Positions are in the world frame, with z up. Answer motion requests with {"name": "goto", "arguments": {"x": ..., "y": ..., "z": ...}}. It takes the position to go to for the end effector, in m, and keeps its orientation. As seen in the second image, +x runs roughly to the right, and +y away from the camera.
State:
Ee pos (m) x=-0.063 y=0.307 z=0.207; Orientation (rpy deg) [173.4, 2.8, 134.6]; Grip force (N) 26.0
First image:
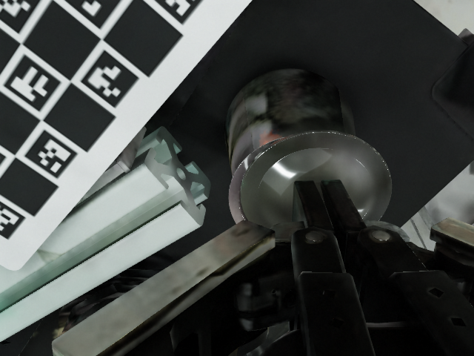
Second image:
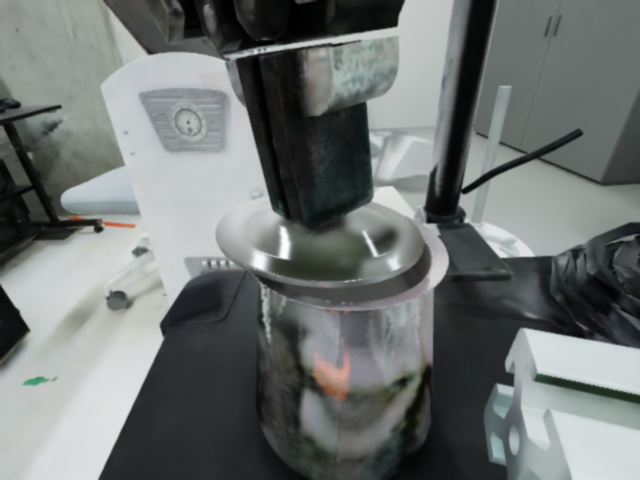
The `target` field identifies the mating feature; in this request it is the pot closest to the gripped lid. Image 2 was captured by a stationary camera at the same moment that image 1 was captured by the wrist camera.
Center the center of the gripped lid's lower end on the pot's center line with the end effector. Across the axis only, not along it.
{"name": "goto", "arguments": {"x": -0.056, "y": 0.307, "z": 0.207}}
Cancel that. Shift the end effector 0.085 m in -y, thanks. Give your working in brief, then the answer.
Now at x=-0.063 y=0.307 z=0.207
Move by x=0.000 y=-0.085 z=0.000
x: -0.063 + 0.000 = -0.063
y: 0.307 - 0.085 = 0.222
z: 0.207 + 0.000 = 0.207
Final answer: {"name": "goto", "arguments": {"x": -0.063, "y": 0.222, "z": 0.207}}
